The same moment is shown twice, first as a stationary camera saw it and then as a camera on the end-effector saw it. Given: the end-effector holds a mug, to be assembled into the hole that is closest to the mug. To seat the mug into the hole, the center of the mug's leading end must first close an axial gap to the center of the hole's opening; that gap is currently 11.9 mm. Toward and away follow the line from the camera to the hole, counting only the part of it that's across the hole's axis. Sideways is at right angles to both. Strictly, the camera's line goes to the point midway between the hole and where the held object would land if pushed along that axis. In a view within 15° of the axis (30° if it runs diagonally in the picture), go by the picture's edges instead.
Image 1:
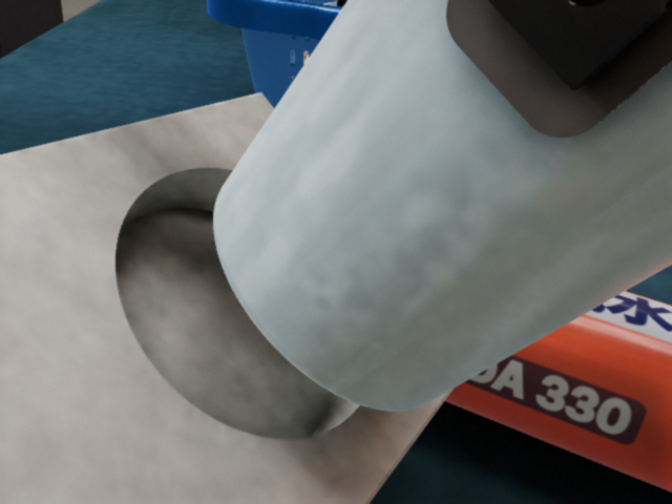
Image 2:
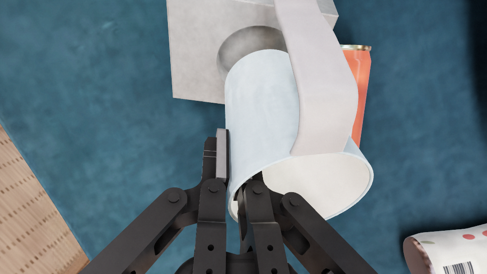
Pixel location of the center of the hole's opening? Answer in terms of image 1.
(263, 290)
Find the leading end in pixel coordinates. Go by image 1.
(333, 284)
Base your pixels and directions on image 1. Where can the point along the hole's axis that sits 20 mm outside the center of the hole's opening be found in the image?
(315, 244)
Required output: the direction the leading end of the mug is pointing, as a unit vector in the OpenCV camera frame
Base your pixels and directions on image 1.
[-0.63, 0.61, 0.48]
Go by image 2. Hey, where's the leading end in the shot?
(263, 83)
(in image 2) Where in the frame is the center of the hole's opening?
(257, 64)
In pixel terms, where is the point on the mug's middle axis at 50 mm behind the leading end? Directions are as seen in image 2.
(278, 128)
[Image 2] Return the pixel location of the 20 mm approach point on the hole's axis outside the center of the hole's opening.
(257, 81)
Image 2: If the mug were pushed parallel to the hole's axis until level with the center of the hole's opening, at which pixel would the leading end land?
(263, 74)
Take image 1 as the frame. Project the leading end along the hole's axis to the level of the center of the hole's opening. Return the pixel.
(302, 309)
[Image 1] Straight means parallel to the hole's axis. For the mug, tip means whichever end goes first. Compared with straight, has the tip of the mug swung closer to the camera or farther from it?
closer
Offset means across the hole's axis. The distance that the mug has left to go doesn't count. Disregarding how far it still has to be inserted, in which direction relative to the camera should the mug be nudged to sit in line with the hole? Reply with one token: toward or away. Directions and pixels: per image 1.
toward
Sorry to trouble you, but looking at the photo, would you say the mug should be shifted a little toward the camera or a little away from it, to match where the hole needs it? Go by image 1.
toward
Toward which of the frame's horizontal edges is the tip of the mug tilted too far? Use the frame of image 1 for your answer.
Toward the bottom edge
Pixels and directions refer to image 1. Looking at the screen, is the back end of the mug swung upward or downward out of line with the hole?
upward
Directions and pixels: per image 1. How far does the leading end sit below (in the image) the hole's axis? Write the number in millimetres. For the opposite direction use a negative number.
8.8
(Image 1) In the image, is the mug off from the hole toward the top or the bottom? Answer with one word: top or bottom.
bottom
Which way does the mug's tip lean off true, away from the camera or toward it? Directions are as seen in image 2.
Away
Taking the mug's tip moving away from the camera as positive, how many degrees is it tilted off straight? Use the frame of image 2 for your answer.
2°
